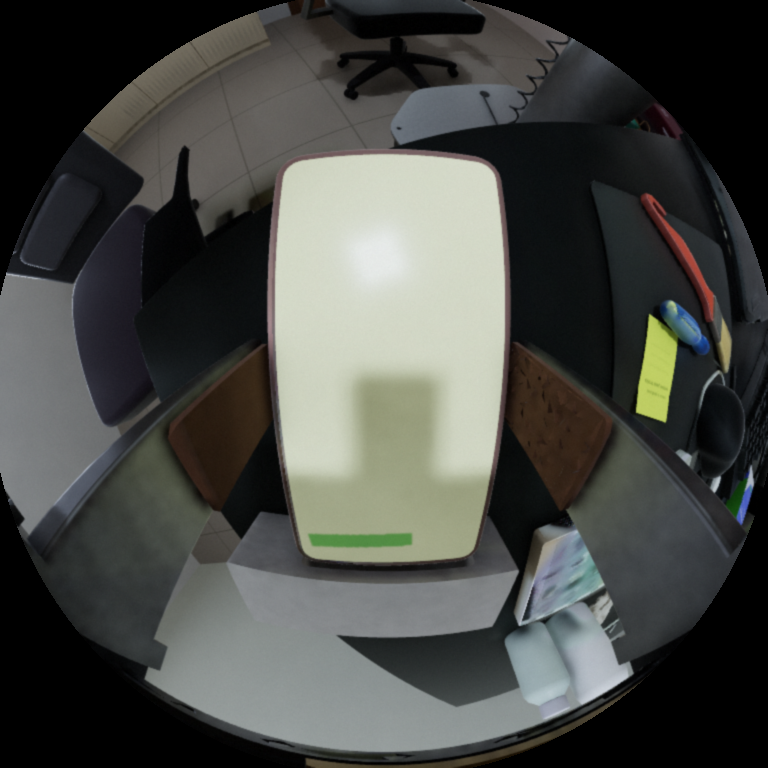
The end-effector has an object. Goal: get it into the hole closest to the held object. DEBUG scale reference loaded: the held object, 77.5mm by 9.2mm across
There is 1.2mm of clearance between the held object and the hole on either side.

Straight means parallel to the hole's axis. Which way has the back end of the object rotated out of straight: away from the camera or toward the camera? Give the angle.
Toward the camera, 2°
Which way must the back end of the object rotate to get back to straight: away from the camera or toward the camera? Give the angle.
Away from the camera, 2°
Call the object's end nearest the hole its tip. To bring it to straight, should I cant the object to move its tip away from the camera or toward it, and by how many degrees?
Tip toward the camera, 2°
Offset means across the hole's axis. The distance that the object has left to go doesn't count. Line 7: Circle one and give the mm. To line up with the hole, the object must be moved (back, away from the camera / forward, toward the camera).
Back, away from the camera, 4 mm
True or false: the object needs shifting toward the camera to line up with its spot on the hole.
False
